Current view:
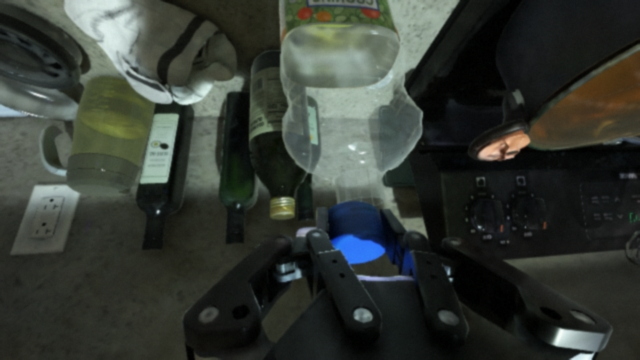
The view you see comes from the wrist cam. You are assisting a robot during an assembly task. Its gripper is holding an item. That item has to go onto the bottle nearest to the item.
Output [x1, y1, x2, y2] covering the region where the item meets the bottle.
[290, 170, 400, 280]
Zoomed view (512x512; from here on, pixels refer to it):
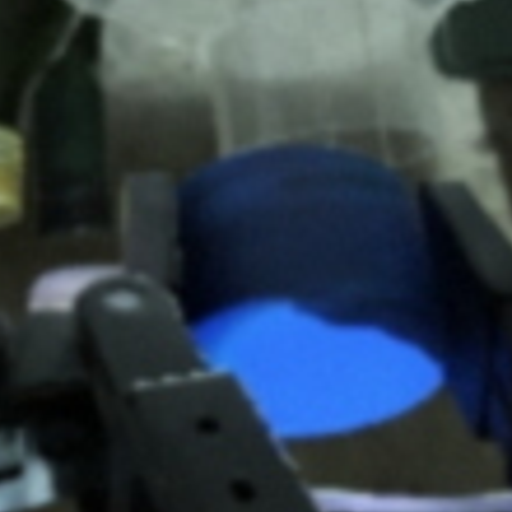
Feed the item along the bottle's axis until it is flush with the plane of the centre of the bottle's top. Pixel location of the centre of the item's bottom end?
(277,160)
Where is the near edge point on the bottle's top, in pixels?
(329,126)
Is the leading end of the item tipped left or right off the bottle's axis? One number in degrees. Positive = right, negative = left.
0
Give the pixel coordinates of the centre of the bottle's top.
(330,155)
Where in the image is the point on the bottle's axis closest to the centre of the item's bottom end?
(339,217)
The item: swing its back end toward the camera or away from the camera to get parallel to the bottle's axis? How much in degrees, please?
away, 25 degrees
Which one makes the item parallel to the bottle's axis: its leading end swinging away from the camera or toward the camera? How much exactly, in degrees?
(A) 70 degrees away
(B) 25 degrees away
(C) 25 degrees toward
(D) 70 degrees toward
C
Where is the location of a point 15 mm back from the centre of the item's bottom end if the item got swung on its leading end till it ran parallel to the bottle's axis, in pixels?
(296,318)
